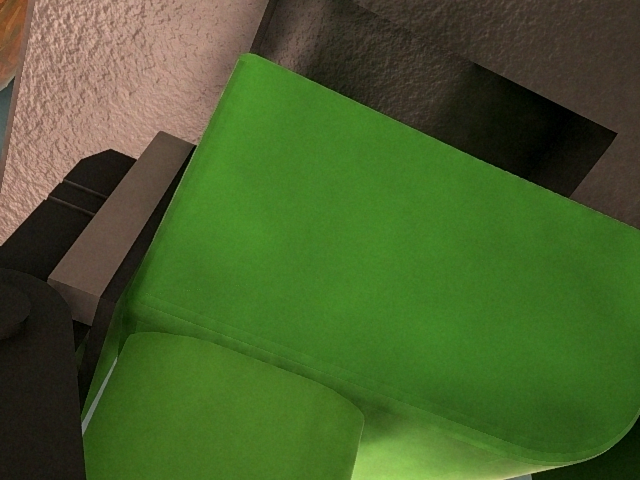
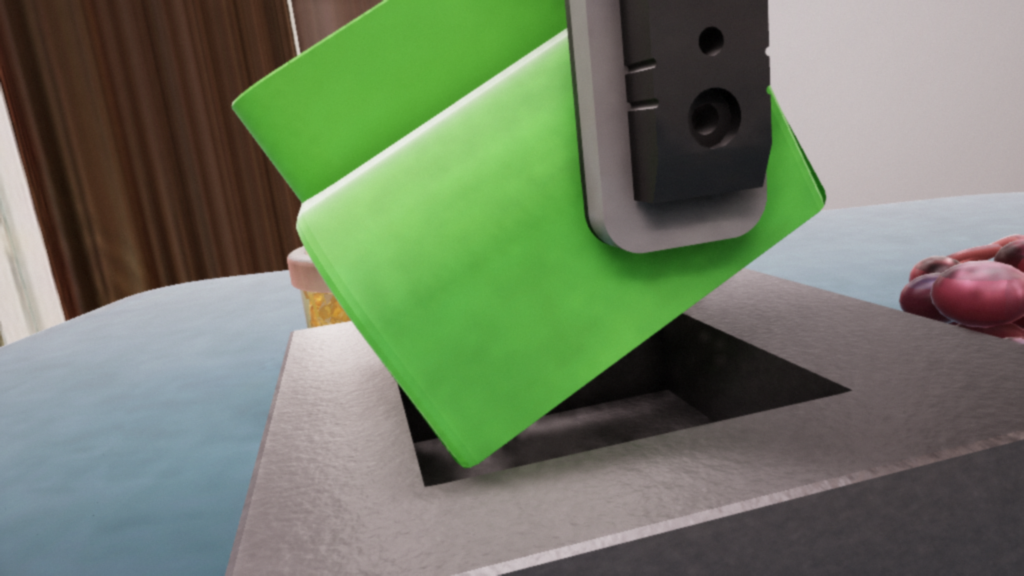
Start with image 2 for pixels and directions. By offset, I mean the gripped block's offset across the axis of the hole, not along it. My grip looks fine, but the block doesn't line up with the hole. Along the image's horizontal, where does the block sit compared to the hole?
To the right of it.
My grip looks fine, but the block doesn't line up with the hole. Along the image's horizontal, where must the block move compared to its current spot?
To the left of it.
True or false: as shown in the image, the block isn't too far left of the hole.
True
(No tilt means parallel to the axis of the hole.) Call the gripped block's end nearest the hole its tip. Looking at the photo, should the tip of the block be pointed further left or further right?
It should be pointed further left.
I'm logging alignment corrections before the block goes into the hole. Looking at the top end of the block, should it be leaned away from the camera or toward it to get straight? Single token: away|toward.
away
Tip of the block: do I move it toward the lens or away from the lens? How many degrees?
Toward the lens, 10°
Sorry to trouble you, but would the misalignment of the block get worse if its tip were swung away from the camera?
Yes
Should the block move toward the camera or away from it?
away
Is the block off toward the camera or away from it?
toward
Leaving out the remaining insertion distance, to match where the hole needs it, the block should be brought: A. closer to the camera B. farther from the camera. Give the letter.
B
